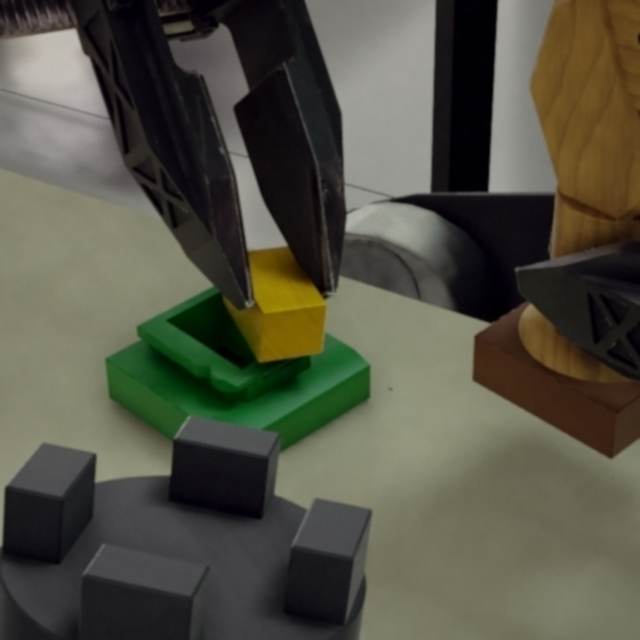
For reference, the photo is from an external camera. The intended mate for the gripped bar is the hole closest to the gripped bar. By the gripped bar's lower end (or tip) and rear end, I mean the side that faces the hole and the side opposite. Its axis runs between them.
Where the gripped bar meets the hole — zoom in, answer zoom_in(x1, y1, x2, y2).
zoom_in(120, 210, 490, 580)
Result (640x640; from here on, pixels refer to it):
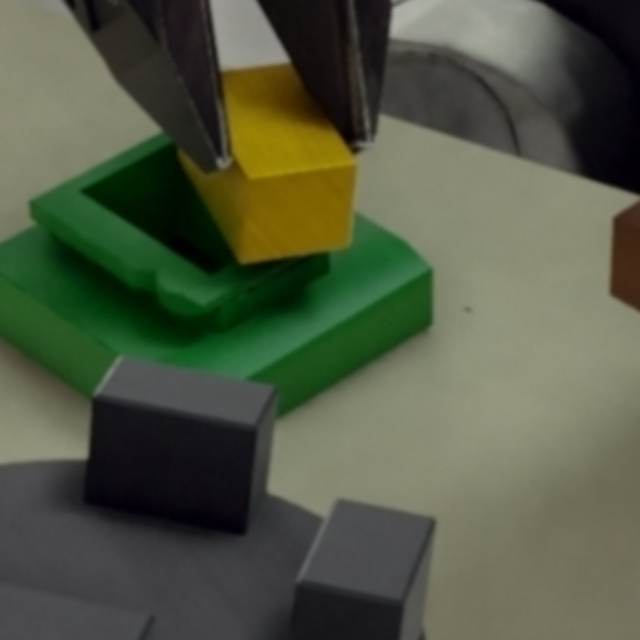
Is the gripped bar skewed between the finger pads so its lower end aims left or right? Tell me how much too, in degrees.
0°
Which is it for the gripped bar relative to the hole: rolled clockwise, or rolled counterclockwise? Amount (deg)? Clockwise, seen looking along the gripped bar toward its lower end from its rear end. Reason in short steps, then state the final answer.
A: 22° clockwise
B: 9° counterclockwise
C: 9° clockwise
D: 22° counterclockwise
Across its lower end, its midline runs from (206, 212) to (317, 196)
Matched to the hole, that would run from (218, 224) to (305, 184)
So it's rolled about 22° clockwise
Answer: A
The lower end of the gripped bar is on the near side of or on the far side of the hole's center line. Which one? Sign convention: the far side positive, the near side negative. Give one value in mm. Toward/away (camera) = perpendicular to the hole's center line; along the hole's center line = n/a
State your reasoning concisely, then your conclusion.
Lower end at (262, 204), hole at (191, 206)
Gap along the axis ≈ 1.7 mm
Pushed straight in, it lands at (262, 214)
Its miss has a component of 11.4 px to the near side
Scale that way ≈ 4.25 px/mm
Offset = 11.4 / 4.25 = 2.7 mm
Answer: -2.7
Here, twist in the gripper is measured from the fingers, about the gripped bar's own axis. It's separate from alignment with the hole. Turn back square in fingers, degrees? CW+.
-9°
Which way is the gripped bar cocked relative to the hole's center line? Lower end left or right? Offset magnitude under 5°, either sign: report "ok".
Left
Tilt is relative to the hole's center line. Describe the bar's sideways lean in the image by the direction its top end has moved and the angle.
Right, 6°
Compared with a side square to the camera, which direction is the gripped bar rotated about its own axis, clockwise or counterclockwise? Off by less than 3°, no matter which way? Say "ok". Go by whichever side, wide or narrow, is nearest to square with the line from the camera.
Counterclockwise
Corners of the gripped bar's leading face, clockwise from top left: (175, 159), (284, 144), (351, 250), (238, 267)
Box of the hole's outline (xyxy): [76, 140, 307, 276]
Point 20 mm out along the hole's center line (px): (184, 82)
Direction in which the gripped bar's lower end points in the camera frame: [-0.09, 0.82, 0.56]
